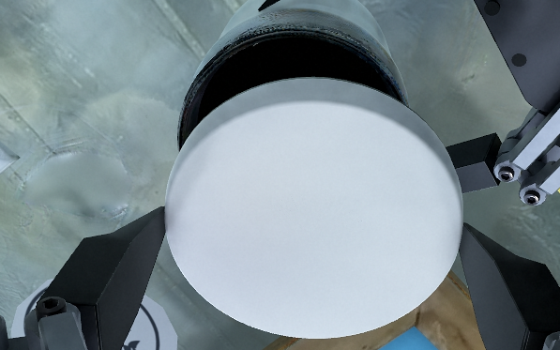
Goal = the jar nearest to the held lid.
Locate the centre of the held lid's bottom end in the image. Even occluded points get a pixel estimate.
(312, 210)
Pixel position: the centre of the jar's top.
(294, 151)
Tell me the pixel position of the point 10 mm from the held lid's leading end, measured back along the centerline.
(311, 230)
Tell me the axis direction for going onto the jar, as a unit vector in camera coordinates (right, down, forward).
[0.05, -0.41, 0.91]
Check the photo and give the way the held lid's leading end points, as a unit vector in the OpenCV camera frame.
[0.06, -0.54, 0.84]
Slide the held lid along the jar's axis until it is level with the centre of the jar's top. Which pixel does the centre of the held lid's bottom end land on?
(313, 163)
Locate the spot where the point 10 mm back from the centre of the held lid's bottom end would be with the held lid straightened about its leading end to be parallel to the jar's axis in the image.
(312, 226)
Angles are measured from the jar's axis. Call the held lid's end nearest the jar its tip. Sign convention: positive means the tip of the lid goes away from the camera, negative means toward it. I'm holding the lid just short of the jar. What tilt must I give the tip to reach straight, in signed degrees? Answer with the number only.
9
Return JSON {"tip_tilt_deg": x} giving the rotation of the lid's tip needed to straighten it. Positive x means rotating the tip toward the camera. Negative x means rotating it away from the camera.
{"tip_tilt_deg": -9}
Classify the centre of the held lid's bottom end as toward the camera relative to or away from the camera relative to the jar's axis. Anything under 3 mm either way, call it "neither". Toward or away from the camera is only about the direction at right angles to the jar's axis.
away
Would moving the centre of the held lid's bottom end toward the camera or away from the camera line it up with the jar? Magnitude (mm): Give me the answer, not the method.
4 mm toward
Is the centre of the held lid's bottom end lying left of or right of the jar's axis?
right
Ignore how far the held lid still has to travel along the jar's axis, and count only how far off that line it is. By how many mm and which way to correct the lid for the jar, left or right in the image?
7 mm left
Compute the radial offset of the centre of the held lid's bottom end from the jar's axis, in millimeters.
8
